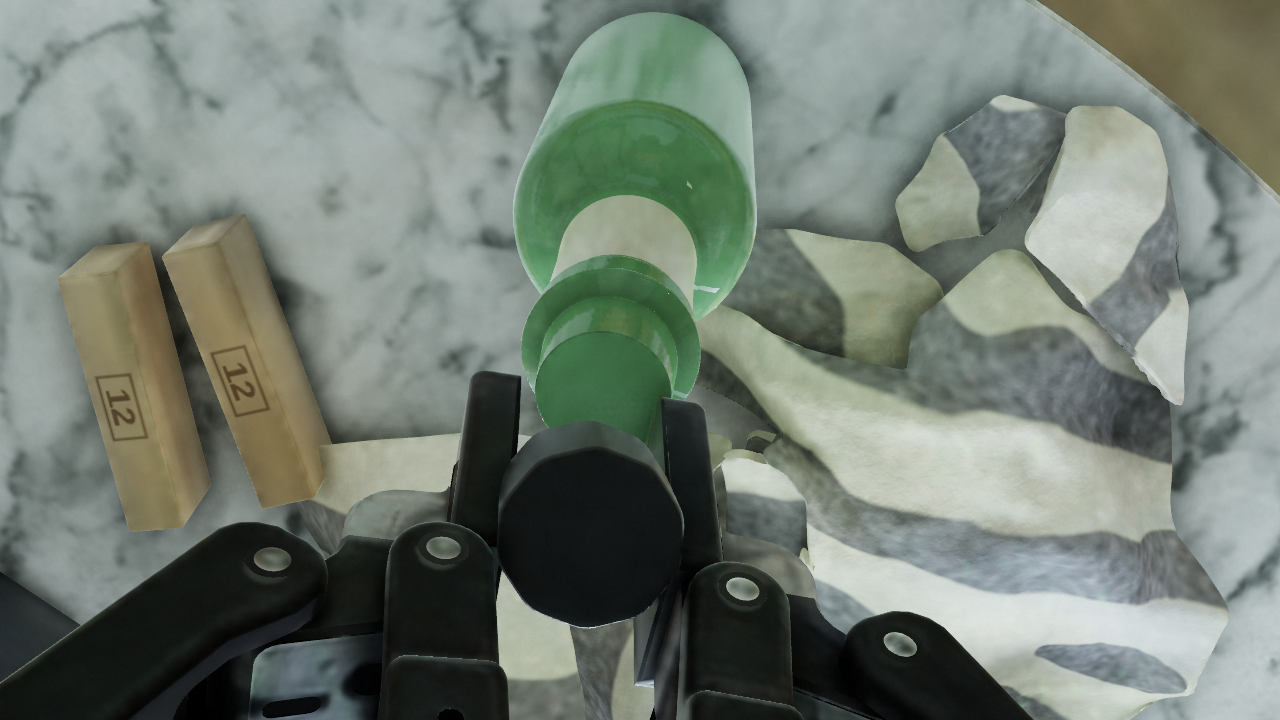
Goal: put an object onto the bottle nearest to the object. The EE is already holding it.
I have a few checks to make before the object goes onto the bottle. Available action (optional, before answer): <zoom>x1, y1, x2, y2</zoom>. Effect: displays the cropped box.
<zoom>370, 250, 740, 620</zoom>
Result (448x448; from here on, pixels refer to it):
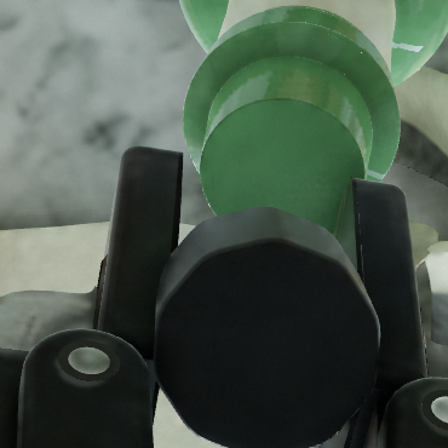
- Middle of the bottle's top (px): (282, 175)
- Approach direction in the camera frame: [0.05, -0.39, 0.92]
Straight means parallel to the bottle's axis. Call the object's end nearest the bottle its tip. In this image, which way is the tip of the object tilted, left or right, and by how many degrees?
Left, 5.4 degrees
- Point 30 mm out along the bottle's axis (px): (260, 292)
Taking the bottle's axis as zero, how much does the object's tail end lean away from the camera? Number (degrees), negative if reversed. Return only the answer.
-13.2
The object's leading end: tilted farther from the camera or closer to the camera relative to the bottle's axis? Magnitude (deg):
13.2° farther
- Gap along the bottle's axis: 30.6 mm
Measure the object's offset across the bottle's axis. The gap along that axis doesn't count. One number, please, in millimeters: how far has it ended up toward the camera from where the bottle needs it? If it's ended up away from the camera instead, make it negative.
-1.7 mm
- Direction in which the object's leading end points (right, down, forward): [-0.08, -0.19, 0.98]
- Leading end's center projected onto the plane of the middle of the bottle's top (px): (281, 188)
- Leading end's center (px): (259, 309)
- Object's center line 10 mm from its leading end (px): (263, 338)
